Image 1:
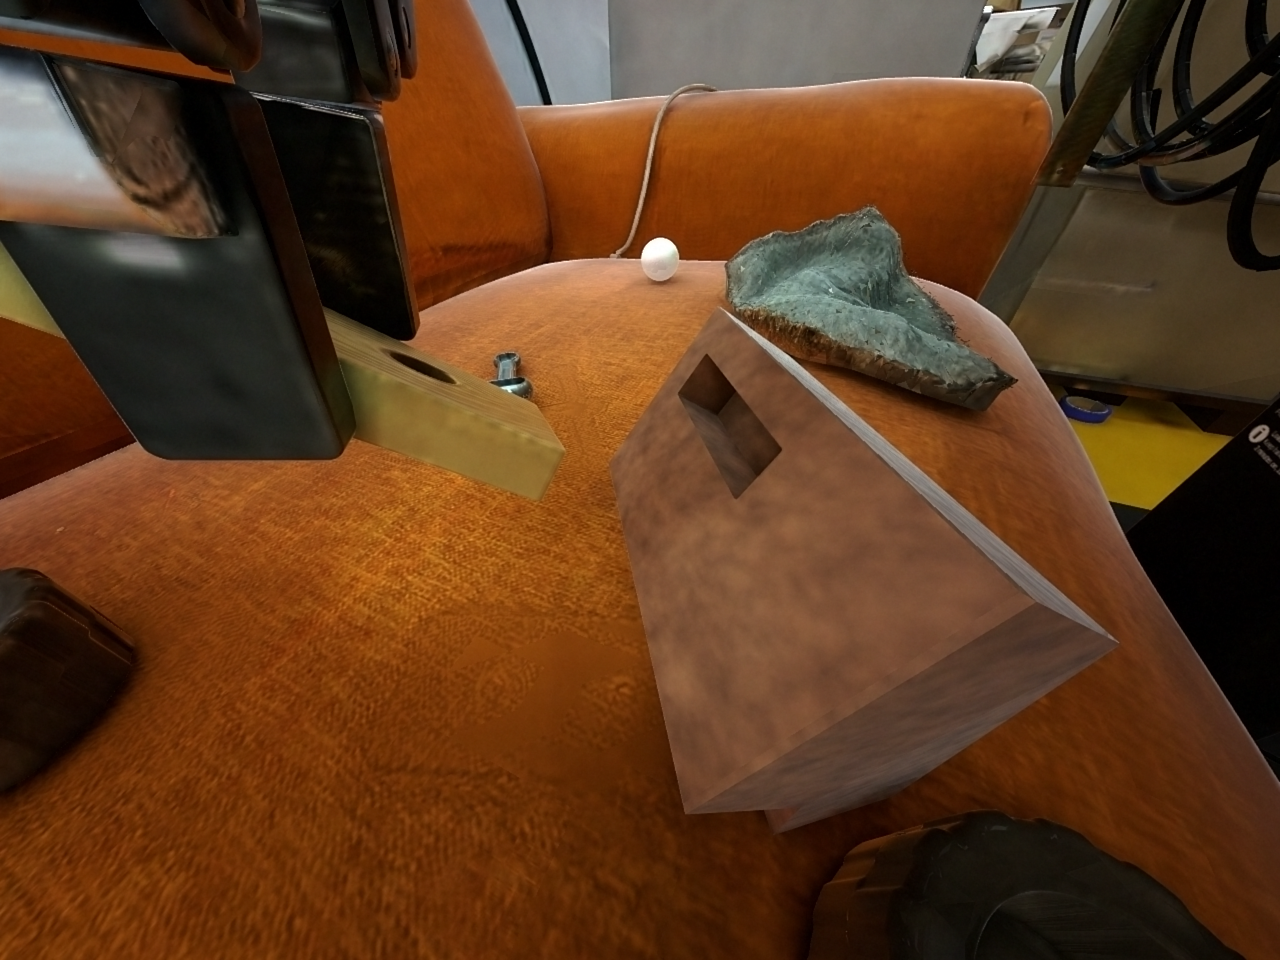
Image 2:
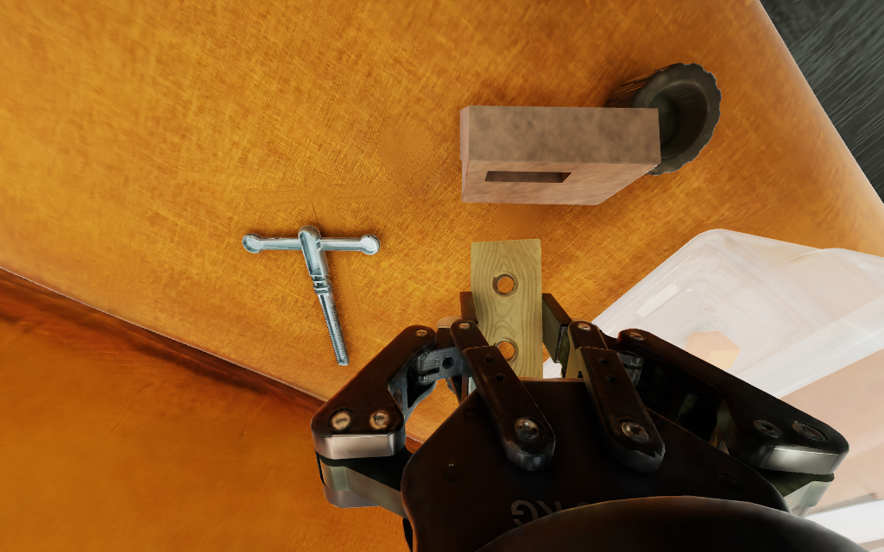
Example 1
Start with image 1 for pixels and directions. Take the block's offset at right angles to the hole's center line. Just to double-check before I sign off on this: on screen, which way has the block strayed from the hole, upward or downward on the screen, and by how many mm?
Downward, 21 mm
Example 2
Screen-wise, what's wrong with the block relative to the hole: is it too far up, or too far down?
It's too far down on the screen.
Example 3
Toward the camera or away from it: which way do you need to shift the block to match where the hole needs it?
Toward
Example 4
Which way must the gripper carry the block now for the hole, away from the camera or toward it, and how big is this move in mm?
Toward the camera, 15 mm.
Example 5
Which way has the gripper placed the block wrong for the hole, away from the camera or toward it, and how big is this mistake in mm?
Away from the camera, 15 mm.
